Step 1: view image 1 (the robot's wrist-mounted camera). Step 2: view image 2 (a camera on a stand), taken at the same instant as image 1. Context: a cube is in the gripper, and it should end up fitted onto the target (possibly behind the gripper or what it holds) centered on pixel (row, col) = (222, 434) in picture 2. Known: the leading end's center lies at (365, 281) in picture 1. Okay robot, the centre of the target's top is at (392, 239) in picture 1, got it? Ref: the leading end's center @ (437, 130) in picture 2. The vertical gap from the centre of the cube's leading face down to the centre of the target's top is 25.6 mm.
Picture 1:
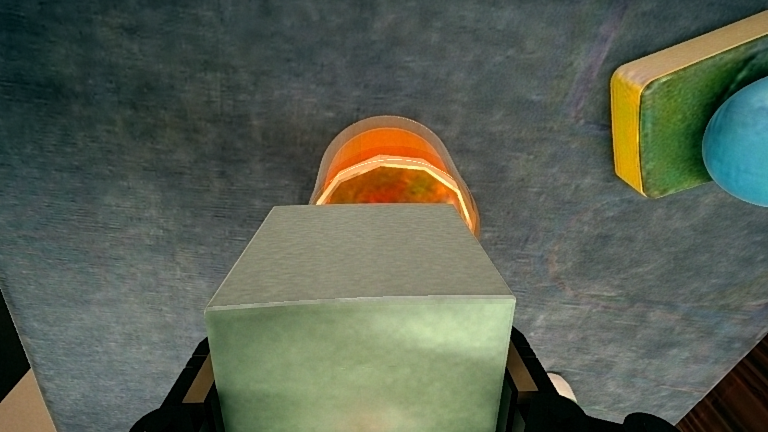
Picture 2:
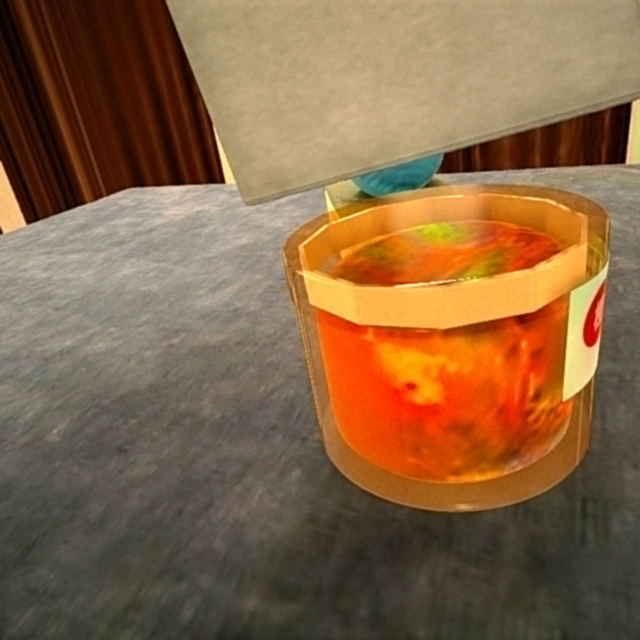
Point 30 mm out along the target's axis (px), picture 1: (396, 280)
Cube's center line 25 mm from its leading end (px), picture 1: (365, 317)
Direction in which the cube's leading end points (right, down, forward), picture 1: [-0.04, -0.37, 0.93]
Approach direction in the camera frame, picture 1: [-0.04, -0.51, 0.86]
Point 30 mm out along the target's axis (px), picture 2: (426, 106)
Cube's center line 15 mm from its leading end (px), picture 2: (422, 62)
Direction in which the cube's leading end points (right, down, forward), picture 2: [0.31, 0.88, 0.37]
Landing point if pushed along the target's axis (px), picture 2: (444, 237)
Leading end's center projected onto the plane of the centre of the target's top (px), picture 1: (365, 246)

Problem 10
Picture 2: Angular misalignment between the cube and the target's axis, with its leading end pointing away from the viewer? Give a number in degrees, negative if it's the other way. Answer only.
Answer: -1

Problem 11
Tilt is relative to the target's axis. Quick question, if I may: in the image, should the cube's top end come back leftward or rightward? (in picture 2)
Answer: It should come back 9° rightward.

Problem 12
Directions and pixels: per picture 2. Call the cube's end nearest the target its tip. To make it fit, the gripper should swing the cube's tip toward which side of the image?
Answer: Left

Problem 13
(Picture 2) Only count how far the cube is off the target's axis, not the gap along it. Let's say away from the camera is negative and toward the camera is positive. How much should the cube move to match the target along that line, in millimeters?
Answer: -13 mm

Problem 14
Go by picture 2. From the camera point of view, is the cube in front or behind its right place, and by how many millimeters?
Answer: In front, 13 mm
